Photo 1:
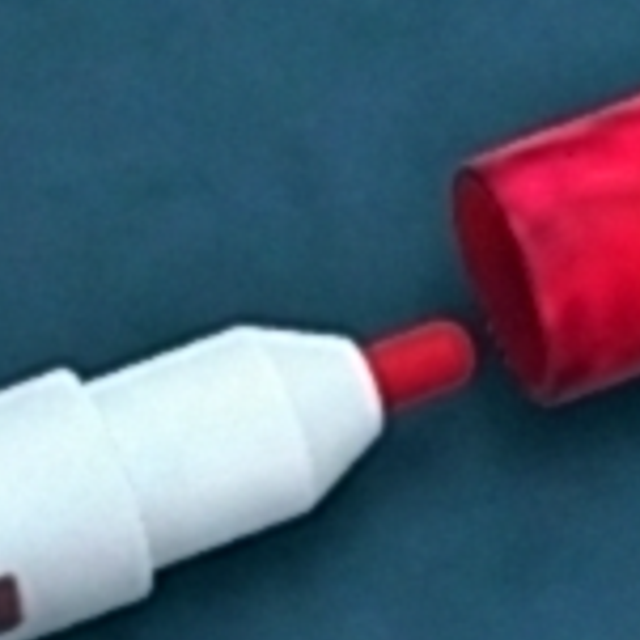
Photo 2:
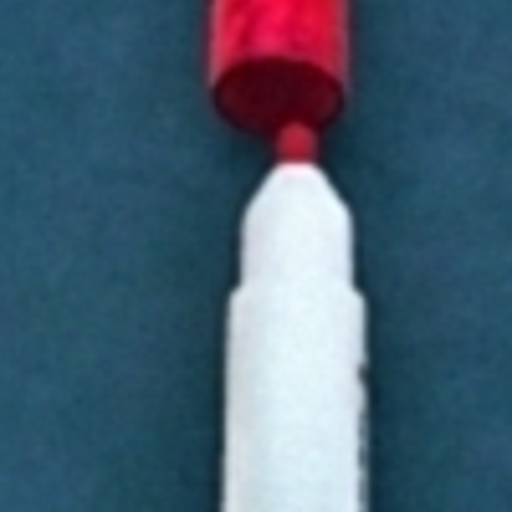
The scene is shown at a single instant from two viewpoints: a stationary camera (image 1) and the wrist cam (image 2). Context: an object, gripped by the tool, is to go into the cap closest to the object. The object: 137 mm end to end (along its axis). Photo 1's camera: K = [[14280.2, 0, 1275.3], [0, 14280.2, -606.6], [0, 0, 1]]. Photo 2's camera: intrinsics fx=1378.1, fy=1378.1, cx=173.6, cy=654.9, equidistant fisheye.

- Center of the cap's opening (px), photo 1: (502, 287)
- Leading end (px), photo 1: (469, 345)
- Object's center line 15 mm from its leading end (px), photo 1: (242, 430)
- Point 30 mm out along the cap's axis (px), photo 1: (45, 457)
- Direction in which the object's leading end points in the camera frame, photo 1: [0.89, -0.32, 0.32]
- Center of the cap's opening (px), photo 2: (278, 99)
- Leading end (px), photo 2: (296, 129)
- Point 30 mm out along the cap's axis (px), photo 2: (274, 323)
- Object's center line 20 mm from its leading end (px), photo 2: (296, 274)
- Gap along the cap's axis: 3.1 mm
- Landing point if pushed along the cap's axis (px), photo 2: (297, 108)
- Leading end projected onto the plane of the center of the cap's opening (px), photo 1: (516, 327)

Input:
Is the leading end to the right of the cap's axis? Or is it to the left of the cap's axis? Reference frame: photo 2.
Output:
Right

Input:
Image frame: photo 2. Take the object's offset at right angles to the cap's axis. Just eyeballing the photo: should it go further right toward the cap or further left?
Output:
It should go further left.

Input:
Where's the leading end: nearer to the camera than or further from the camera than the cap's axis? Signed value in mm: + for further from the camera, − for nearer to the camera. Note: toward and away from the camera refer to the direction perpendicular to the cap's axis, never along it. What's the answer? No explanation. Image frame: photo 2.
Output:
1.5

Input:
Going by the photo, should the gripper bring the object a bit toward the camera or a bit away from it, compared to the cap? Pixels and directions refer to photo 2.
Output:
A bit toward the camera, 1.5 mm.
